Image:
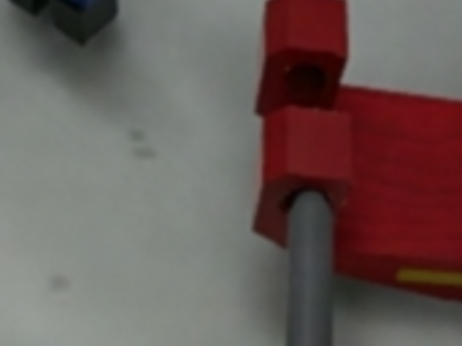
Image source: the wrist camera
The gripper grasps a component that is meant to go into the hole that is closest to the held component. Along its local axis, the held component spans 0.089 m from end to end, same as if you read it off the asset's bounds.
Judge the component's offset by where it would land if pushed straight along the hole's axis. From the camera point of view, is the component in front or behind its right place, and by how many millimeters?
In front, 3.5 mm
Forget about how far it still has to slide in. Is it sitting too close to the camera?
Yes
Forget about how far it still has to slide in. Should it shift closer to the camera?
No
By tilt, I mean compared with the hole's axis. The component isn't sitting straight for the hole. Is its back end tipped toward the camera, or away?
Toward
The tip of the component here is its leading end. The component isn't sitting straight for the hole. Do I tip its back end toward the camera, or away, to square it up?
Away
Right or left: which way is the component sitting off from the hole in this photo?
right
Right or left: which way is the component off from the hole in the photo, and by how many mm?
Right, 0.8 mm
